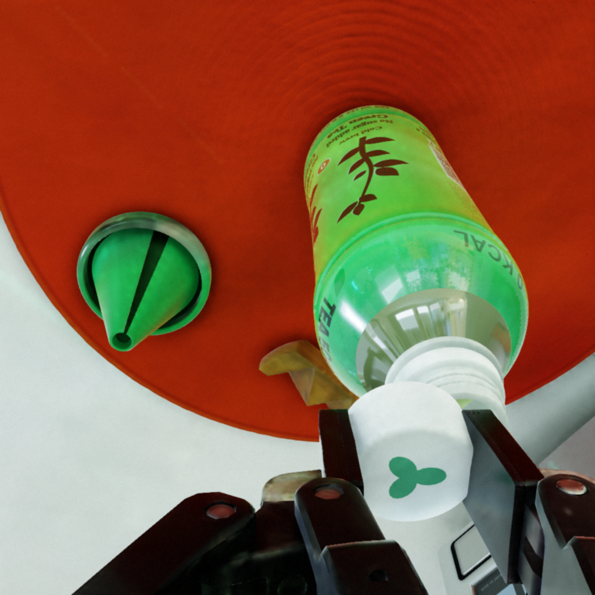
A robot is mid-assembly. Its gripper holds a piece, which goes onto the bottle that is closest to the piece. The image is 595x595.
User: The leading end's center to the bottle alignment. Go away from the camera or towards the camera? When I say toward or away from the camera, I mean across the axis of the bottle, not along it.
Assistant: away

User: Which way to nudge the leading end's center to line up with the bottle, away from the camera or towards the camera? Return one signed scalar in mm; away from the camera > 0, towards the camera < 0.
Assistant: 8.9

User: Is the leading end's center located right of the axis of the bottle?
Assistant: no
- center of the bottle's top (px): (458, 432)
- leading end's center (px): (402, 429)
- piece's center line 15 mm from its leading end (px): (412, 473)
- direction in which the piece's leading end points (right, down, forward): [-0.02, -0.51, 0.86]

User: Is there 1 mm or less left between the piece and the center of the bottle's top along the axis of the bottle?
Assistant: no
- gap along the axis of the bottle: 3.6 mm
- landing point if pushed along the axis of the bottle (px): (399, 419)
